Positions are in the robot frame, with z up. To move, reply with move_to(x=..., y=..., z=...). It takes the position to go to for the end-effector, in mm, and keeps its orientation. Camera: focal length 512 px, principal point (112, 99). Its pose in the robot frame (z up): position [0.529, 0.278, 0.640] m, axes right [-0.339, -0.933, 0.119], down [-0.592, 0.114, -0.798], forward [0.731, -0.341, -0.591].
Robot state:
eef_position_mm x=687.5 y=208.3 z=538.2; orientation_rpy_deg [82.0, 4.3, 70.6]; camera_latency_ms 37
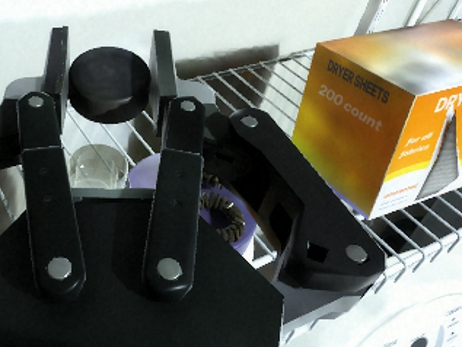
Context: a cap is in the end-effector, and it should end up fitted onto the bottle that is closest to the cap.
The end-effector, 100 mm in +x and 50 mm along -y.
move_to(x=787.5, y=158.3, z=538.2)

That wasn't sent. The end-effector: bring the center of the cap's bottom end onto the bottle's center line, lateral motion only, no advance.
move_to(x=685.7, y=209.1, z=538.2)
